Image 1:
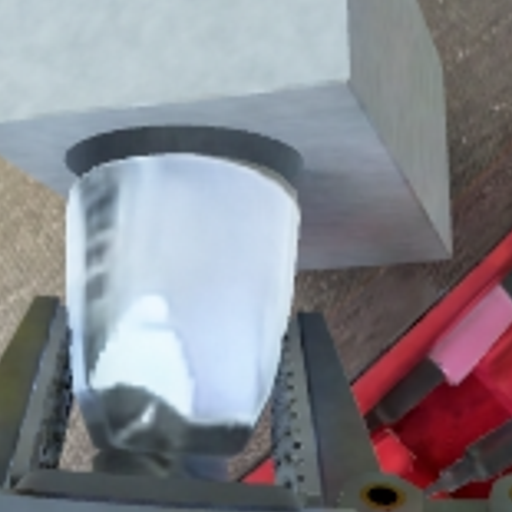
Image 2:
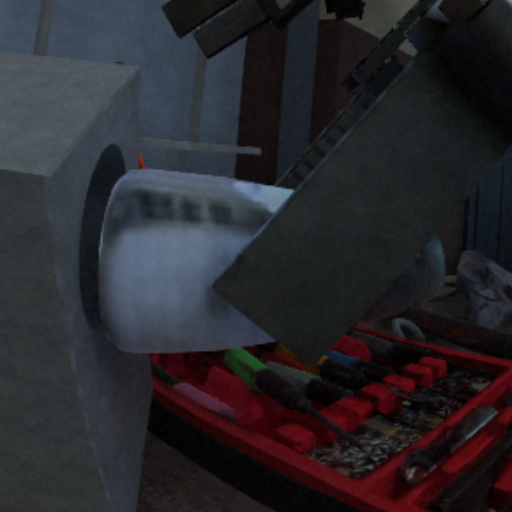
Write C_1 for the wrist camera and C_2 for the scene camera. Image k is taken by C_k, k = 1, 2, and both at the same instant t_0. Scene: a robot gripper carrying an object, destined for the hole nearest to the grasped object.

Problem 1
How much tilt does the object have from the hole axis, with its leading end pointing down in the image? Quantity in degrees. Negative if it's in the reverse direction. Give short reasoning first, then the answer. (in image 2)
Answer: Leading end at (119, 257)
50 mm back along its center line: (341, 270)
If it were straight, that would be at (341, 273)
The difference has a component of 2.9 px up in the image
At about 4.35 px/mm, that's 2.9 / 4.35 = 0.7 mm
Its back end leans asin(0.7 / 50) = 1° that way, so its leading end points down in the image
Answer: +1
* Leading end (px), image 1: (183, 187)
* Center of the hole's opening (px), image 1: (183, 164)
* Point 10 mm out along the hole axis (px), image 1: (180, 217)
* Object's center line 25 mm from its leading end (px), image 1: (177, 318)
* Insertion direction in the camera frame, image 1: [0.06, -0.91, 0.42]
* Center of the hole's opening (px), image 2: (106, 236)
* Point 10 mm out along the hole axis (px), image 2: (150, 242)
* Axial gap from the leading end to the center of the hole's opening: 2.9 mm
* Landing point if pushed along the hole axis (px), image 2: (106, 256)
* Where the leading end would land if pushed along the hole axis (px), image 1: (183, 172)
